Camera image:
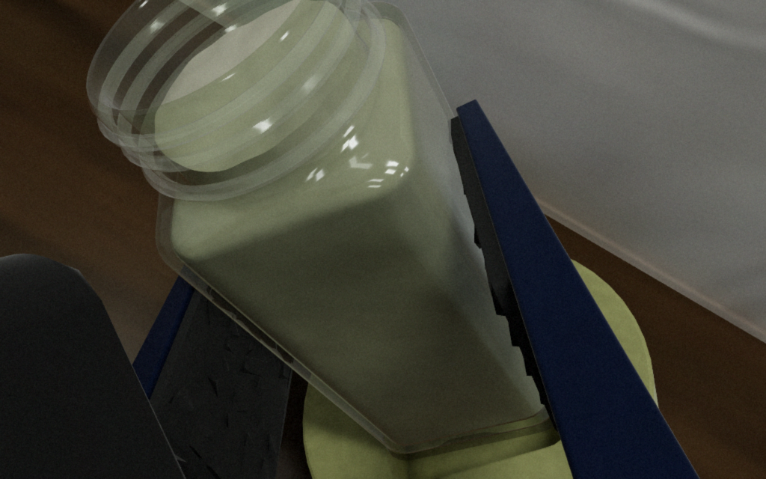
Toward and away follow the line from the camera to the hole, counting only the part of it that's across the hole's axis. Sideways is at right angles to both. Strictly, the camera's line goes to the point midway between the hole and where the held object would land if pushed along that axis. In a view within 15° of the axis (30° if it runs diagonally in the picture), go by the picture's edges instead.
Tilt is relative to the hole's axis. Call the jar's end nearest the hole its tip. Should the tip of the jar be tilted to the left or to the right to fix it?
The tip should be tilted to the left.
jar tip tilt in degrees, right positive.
4
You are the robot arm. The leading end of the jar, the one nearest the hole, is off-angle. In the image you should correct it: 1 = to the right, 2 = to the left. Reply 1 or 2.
2
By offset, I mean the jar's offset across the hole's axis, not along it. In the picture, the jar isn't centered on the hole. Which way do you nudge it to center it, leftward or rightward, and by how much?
Leftward, 2.4 mm
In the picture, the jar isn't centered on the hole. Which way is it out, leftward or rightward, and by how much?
Rightward, 2.4 mm
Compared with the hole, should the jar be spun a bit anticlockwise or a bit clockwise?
anticlockwise
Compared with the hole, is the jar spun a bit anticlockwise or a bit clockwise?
clockwise
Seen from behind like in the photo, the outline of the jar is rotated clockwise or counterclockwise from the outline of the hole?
clockwise
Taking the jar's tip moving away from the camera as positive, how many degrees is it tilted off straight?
2°
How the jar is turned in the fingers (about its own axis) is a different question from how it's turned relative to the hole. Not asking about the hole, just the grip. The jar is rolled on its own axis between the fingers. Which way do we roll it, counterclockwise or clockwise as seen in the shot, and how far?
Counterclockwise, 7°
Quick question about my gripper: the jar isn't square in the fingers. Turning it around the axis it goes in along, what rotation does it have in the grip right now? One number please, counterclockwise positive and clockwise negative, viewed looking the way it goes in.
-7°
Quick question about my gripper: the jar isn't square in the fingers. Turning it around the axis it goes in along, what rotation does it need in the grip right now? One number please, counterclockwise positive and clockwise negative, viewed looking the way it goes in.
7°
